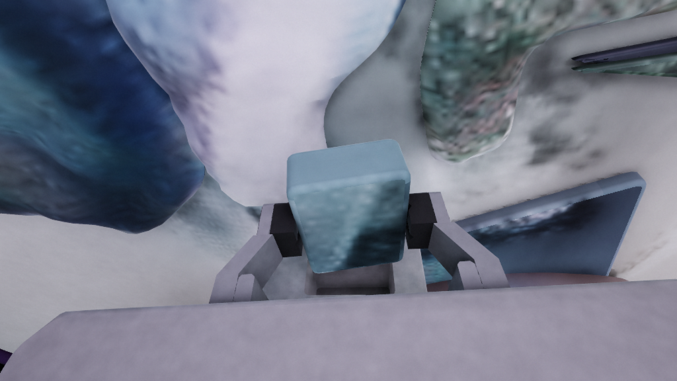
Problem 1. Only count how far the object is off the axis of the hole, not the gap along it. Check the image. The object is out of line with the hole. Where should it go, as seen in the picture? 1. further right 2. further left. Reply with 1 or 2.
2
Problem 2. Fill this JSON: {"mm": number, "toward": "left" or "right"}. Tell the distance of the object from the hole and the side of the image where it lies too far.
{"mm": 4.4, "toward": "right"}
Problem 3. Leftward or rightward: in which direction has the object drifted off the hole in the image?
Rightward
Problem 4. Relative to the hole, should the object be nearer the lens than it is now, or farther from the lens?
Nearer
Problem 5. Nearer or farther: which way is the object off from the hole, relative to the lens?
Farther
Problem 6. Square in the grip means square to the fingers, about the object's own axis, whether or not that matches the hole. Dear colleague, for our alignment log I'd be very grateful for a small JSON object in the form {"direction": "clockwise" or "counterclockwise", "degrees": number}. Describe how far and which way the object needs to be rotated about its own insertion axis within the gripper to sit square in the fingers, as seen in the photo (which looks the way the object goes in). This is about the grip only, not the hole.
{"direction": "clockwise", "degrees": 5}
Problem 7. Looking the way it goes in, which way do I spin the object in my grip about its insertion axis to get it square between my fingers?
Clockwise
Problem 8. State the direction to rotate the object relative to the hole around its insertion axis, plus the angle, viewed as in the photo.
clockwise, 8°
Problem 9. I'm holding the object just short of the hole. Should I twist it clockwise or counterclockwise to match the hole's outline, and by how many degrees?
Clockwise, 8 degrees.
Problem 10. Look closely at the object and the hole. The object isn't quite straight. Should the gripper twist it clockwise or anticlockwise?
clockwise
